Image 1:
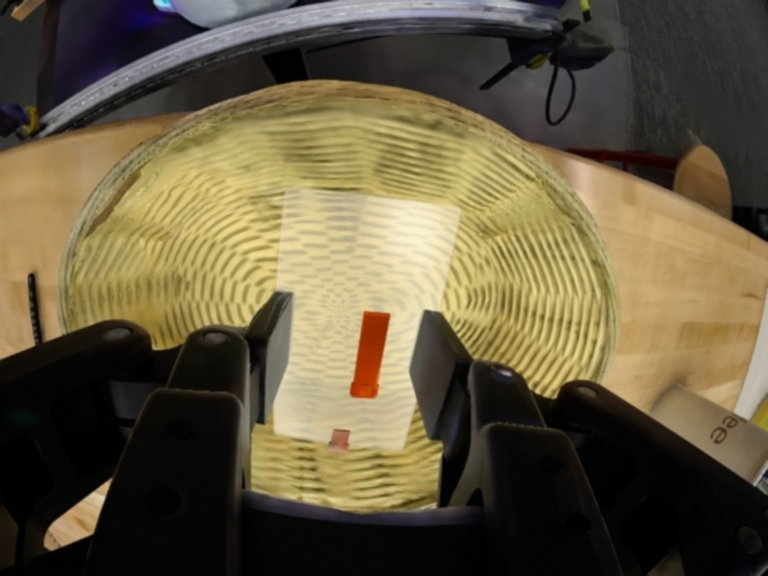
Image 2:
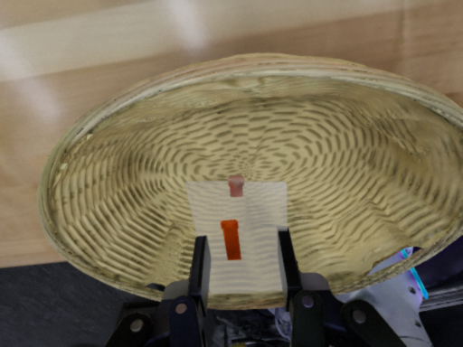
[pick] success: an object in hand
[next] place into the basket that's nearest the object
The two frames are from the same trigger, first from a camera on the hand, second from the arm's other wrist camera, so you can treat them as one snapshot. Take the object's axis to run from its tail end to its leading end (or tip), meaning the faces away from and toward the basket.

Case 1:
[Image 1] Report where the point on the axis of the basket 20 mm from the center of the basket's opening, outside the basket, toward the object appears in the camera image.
(331, 399)
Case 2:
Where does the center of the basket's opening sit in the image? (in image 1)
(334, 366)
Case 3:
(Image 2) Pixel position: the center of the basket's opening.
(249, 223)
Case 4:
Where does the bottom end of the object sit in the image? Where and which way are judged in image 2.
(242, 243)
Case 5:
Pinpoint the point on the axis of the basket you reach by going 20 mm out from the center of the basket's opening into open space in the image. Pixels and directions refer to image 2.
(251, 254)
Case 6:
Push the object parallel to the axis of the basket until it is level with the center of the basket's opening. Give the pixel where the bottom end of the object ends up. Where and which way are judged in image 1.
(352, 336)
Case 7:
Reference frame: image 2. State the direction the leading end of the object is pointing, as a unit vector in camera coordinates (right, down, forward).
[0.04, -0.56, 0.83]
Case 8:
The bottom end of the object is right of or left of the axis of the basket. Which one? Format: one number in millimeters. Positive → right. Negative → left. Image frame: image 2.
-4.2
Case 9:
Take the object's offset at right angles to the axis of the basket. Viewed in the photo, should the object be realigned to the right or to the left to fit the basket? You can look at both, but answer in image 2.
Right
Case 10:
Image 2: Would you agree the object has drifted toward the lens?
No
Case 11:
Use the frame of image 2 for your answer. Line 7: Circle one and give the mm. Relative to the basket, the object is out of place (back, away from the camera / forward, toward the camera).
Back, away from the camera, 11.8 mm
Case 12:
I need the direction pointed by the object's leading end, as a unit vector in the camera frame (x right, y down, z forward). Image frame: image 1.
[-0.11, -0.31, 0.94]
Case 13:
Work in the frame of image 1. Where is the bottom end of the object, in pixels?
(352, 341)
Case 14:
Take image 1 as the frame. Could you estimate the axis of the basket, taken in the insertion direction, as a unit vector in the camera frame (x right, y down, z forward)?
[-0.10, -0.25, 0.96]
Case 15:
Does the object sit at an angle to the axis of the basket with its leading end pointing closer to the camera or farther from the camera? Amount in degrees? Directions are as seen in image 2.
farther, 4 degrees
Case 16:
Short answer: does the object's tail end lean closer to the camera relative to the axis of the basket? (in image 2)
yes
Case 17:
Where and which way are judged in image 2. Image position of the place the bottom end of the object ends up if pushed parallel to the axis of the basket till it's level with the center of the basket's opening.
(242, 238)
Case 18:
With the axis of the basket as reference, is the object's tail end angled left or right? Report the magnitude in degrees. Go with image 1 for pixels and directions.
right, 1 degree
